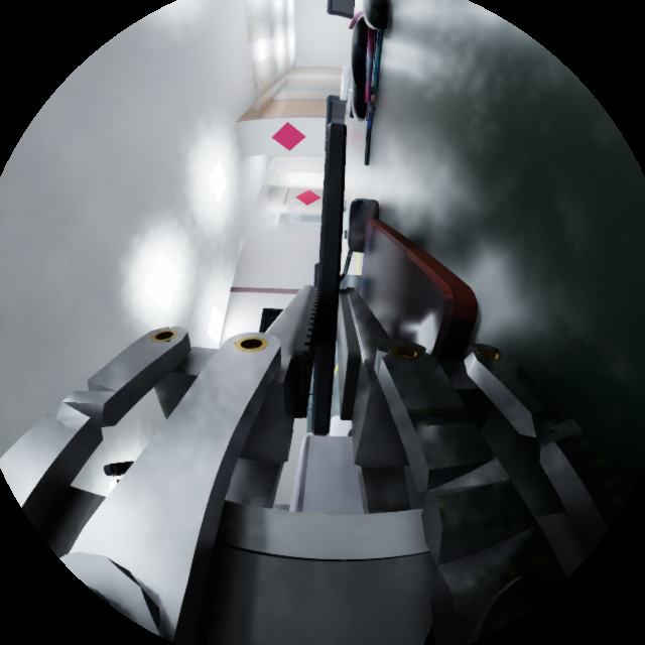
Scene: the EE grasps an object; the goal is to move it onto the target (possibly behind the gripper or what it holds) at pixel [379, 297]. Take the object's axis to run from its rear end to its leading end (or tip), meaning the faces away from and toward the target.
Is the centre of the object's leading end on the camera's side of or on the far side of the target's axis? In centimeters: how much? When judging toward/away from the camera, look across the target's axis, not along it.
Unclear from this view: somewhere between 1.00 cm to the camera's side and 0.30 cm to the far side. A closer look or another angle would help.

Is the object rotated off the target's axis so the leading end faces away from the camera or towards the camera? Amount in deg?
1° towards
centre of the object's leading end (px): (335, 296)
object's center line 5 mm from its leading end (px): (327, 295)
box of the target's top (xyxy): [358, 218, 454, 451]
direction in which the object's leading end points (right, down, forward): [1.00, 0.06, -0.01]
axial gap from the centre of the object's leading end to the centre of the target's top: 2.86 cm
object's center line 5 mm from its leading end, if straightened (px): (327, 295)
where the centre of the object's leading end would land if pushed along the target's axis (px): (380, 299)
